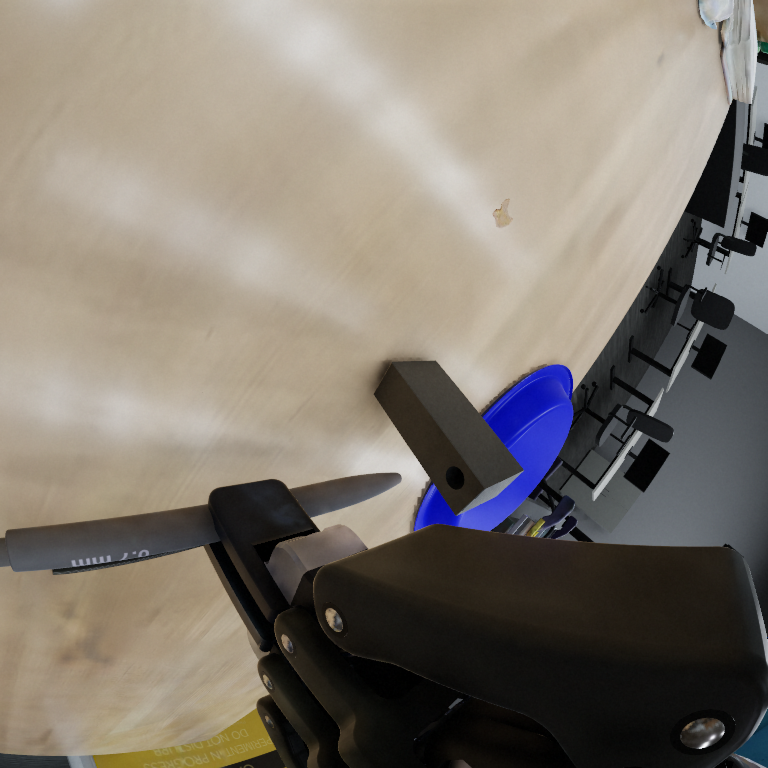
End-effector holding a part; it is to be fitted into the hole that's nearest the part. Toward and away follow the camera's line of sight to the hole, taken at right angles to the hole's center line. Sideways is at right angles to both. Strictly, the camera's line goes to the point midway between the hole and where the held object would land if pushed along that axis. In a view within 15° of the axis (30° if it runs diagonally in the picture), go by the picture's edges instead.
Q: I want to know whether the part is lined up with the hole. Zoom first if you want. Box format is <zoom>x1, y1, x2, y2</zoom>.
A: <zoom>310, 380, 480, 550</zoom>
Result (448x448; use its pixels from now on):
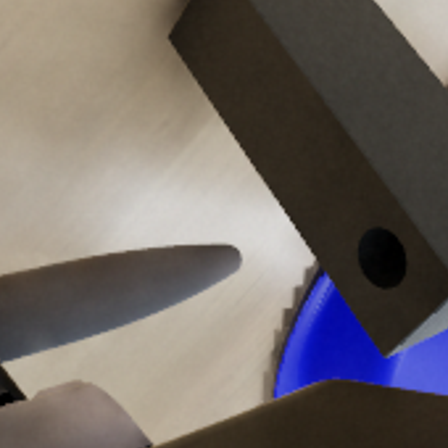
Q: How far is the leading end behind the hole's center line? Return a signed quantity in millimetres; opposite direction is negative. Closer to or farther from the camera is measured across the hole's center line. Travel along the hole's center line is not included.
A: +7.4
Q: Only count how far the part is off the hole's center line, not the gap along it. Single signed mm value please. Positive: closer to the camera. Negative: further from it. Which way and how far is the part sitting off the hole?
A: -7.4
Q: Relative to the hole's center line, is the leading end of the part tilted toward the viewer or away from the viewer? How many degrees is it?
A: 10 degrees away
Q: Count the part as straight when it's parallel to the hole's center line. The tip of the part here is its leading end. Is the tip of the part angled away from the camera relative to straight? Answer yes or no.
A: yes
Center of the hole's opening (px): [381, 258]
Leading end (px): [233, 257]
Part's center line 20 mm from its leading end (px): [137, 284]
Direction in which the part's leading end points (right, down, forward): [0.66, 0.00, 0.76]
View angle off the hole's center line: 42 degrees
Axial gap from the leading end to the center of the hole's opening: 22.3 mm
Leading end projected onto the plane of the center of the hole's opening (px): [335, 226]
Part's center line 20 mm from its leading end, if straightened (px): [122, 289]
